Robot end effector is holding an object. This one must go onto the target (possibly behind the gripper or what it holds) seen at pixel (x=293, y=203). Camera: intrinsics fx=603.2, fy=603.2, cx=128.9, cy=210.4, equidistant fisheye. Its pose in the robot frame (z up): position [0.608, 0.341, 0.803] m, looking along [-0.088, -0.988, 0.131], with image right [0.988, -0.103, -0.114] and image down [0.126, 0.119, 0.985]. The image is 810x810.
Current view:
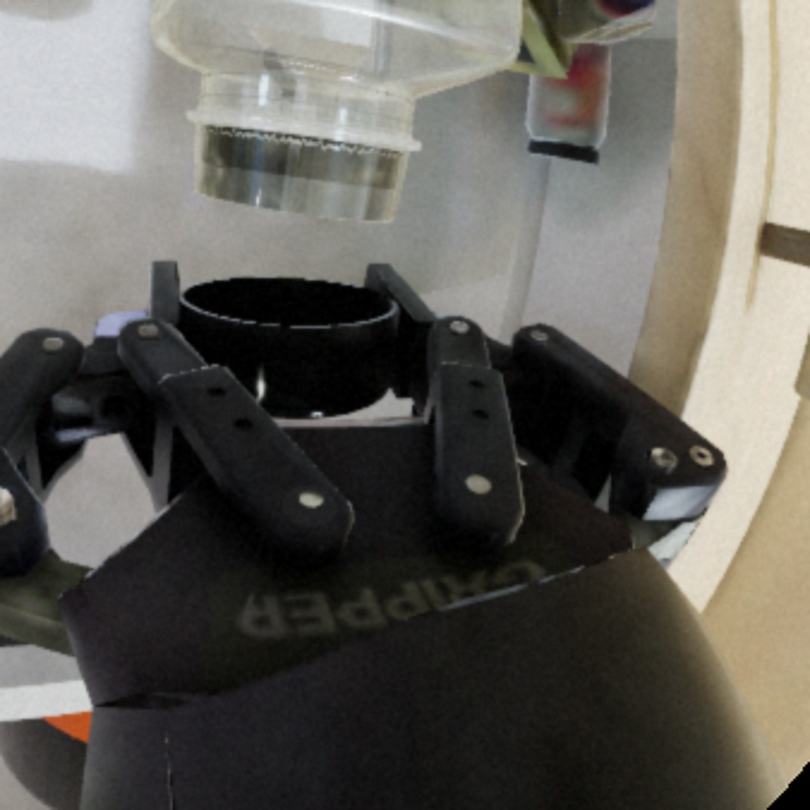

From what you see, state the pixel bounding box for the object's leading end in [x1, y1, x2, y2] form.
[177, 276, 399, 327]

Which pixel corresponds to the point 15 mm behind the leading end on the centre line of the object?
(283,356)

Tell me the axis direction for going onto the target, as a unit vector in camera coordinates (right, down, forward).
[0.11, -0.98, -0.13]

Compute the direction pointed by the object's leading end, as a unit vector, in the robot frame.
[-0.10, -0.04, -0.99]

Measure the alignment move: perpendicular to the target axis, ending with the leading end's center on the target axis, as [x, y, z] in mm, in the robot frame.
[-2.3, 0.2, 0.0]

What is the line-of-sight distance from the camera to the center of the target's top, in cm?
14.4 cm

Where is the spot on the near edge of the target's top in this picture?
(291,213)

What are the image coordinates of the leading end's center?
(288,297)

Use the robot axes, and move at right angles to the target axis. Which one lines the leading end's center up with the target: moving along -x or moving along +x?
-x

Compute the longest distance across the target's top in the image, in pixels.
204

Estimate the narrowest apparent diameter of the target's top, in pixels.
18

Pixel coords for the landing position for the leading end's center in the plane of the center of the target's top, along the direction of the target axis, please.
(303,204)

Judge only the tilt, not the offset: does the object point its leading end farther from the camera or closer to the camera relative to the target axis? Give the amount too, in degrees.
1 degree farther

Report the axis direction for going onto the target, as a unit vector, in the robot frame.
[0.00, 0.00, -1.00]

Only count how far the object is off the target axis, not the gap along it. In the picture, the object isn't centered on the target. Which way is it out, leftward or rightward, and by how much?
Rightward, 2.2 mm

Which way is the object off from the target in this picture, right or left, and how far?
Right, 2.2 mm

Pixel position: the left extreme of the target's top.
(193,189)

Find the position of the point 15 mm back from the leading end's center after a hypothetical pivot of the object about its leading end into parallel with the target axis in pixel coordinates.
(277,355)

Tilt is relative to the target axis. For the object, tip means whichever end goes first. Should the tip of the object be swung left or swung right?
It should be swung right.

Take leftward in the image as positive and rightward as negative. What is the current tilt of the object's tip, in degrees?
6°

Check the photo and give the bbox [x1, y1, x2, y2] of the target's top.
[192, 188, 394, 222]

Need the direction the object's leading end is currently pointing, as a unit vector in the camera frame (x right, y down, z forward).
[0.02, -1.00, -0.08]
